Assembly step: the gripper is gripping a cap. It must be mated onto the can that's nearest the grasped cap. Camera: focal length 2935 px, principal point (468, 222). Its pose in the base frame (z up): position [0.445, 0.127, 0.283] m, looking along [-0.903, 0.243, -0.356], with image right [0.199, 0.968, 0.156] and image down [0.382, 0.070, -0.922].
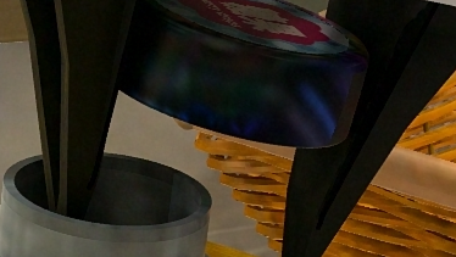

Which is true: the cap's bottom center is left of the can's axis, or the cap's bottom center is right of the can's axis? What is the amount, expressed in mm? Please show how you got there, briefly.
Bottom at (223, 100), can at (108, 189)
Gap along the axis ≈ 18.9 mm
Pushed straight on, it lands at (211, 191)
Its miss has a component of 102.8 px right
Scale that way ≈ 5.22 px/mm
Offset = 102.8 / 5.22 = 19.7 mm
=> right, 19.7 mm

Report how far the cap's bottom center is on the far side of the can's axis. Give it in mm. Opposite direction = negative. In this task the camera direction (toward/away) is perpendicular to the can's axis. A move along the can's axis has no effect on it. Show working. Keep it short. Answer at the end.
Bottom at (223, 100), can at (108, 189)
Gap along the axis ≈ 18.9 mm
Pushed straight on, it lands at (211, 191)
Its miss has a component of 11.2 px away from the camera
Scale that way ≈ 1.86 px/mm
Offset = 11.2 / 1.86 = 6.0 mm
=> 6.0

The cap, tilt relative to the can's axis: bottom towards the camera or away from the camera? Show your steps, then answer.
Bottom at (223, 100)
10 mm back along its center line: (238, 51)
If it were straight, that would be at (230, 50)
The difference has a component of 1.2 px away from the camera
At about 1.64 px/mm, that's 1.2 / 1.64 = 0.7 mm
Its top leans asin(0.7 / 10) = 4° that way, so its bottom points towards the camera
=> towards

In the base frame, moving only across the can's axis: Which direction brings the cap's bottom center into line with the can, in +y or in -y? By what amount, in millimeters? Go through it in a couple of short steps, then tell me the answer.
Move right ≈ -19.7 mm, along [0.15, 0.99, 0.00]
Move away from the camera ≈ -6.0 mm, along [-0.99, 0.15, 0.00]
y: -19.7 × 0.99 + -6.0 × 0.15 = -20.4 mm
=> -y, 20.4 mm

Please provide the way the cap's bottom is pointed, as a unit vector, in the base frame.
[0.05, -0.15, -0.99]

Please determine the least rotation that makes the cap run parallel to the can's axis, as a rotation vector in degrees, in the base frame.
[9, 3, 0]

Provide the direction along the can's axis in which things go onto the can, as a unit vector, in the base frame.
[0.00, 0.00, -1.00]

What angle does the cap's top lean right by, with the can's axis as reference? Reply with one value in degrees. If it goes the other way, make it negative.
8
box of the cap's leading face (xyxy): [98, 53, 347, 149]
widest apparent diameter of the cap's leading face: 258 px
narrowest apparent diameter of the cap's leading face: 65 px
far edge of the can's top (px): (114, 153)
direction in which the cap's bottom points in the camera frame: [-0.29, 0.92, 0.27]
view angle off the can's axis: 69°
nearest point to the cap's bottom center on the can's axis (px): (119, 96)
